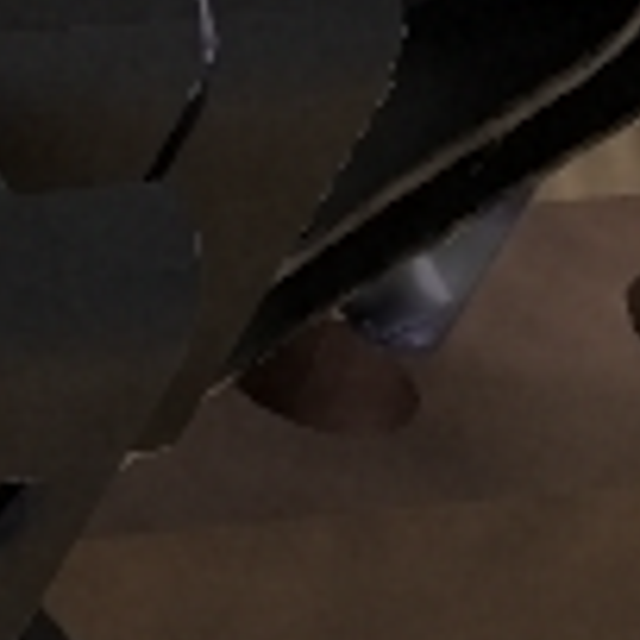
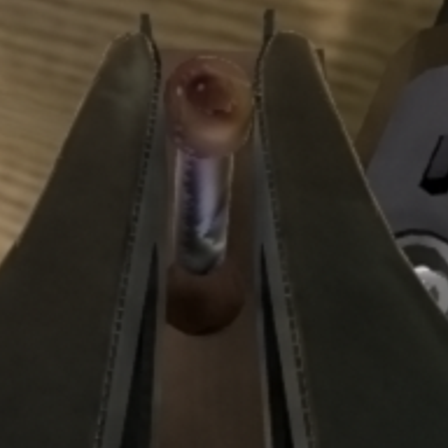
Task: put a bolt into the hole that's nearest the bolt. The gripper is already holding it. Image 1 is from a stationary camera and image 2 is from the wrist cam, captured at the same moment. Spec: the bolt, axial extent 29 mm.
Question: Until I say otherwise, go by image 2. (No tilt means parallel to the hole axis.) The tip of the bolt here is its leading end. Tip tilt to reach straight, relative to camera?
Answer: 2° toward the camera.
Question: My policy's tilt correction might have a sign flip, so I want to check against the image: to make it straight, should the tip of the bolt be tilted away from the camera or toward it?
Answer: The tip should be tilted toward the camera.
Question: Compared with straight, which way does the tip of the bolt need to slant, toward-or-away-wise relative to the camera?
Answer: Toward the camera
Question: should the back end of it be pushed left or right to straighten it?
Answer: left
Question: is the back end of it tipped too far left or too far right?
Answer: right
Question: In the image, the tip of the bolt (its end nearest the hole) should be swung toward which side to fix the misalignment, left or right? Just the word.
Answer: right
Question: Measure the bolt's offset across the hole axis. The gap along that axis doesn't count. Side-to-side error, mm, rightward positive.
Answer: 0.8 mm
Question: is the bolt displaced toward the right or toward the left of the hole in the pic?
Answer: toward the right
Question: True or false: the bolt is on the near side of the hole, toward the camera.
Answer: False
